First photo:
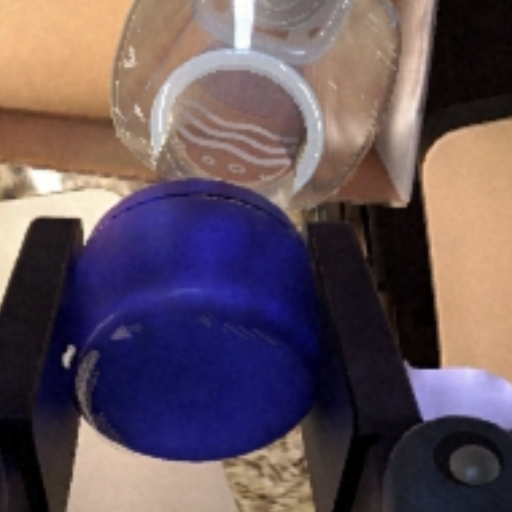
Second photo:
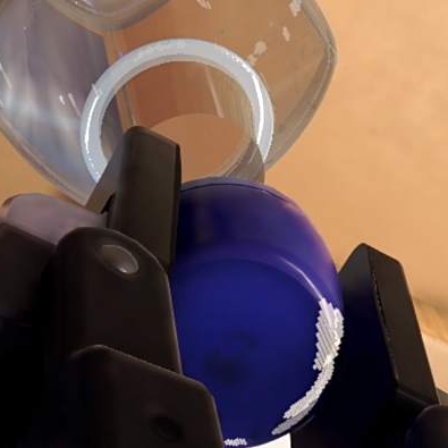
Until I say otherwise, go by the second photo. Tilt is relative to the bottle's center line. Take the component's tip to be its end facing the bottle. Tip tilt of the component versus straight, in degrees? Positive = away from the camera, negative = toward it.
+8°

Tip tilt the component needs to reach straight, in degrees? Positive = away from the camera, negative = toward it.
-8°

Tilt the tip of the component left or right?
Left
